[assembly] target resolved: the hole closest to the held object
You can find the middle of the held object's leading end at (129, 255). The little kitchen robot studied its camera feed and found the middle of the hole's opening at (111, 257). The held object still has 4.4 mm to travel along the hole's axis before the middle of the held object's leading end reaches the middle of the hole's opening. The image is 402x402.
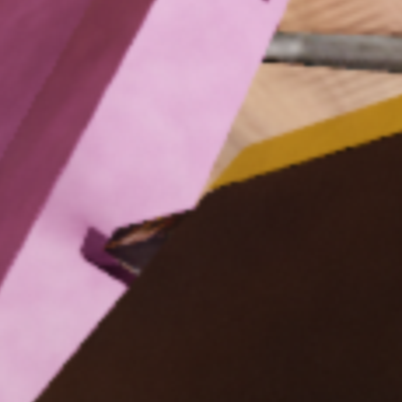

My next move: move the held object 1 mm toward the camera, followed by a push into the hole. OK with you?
No. Swing the held object's rear end 6.2° away from the camera, pivoting on its leading end. Turn it 6.2° counterclockwise, as seen from its rear end. Then make that move, and slide it straight in.
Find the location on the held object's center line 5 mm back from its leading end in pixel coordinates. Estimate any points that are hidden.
(144, 254)
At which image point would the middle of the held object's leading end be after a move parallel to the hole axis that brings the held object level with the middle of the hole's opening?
(114, 256)
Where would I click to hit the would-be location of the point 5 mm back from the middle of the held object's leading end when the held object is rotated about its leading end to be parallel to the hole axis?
(147, 254)
